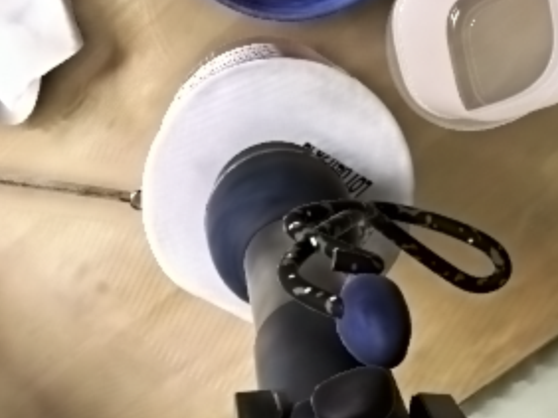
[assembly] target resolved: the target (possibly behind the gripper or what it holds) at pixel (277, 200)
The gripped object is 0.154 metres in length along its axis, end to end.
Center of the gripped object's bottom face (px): (273, 202)
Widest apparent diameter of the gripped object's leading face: 128 px
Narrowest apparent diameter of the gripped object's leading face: 120 px
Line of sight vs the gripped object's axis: 19 degrees
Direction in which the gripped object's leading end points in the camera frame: [0.00, -0.45, 0.89]
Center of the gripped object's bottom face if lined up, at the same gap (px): (279, 204)
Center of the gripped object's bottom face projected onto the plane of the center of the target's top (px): (272, 198)
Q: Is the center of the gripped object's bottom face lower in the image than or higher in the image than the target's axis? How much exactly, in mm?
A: 1 mm higher
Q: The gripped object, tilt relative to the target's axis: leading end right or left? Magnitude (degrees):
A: 2 degrees left
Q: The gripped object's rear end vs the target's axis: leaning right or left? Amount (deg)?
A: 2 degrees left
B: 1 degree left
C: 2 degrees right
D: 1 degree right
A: C
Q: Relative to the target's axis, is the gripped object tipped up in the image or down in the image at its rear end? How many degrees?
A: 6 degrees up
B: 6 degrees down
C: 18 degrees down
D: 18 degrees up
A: B
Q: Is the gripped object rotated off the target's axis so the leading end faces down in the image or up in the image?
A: Up
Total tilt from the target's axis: 6 degrees
